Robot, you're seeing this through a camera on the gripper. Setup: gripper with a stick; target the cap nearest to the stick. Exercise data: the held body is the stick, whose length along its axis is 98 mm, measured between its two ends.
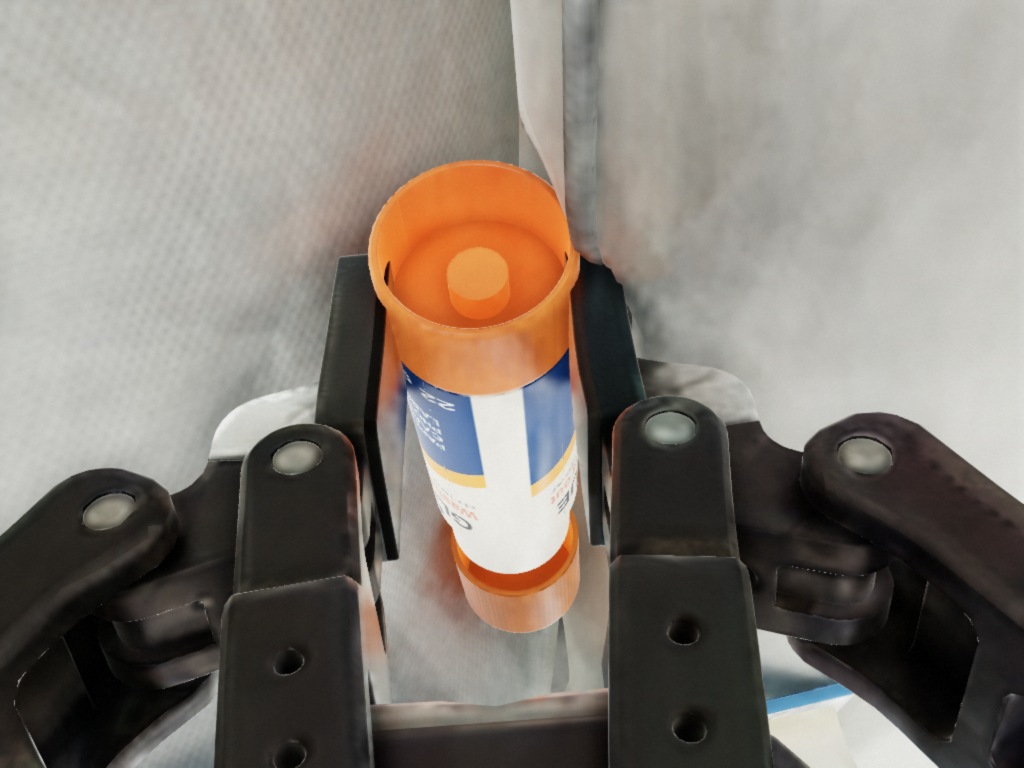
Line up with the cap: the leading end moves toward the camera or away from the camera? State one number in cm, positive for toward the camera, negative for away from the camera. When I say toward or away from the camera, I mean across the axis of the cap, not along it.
-0.16
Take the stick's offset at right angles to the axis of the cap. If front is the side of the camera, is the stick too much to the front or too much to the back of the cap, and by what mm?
Too much to the front, 1.6 mm.
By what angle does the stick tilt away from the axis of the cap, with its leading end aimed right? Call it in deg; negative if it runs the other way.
-1
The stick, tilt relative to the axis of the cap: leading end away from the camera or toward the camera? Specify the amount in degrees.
Away, 4°
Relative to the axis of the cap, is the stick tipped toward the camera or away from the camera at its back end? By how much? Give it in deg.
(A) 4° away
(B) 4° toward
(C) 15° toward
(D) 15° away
B
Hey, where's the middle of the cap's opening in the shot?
[514, 535]
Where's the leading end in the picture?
[510, 517]
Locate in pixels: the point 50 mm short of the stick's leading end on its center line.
[496, 409]
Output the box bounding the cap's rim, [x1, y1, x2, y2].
[456, 482, 573, 591]
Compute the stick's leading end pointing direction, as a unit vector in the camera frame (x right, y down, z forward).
[0.05, 0.45, 0.89]
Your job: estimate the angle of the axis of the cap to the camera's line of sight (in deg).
24°
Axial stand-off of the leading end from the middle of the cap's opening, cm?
1.27 cm
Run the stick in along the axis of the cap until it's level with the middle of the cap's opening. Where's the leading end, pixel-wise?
[514, 542]
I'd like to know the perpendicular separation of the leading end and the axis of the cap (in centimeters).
0.16 cm
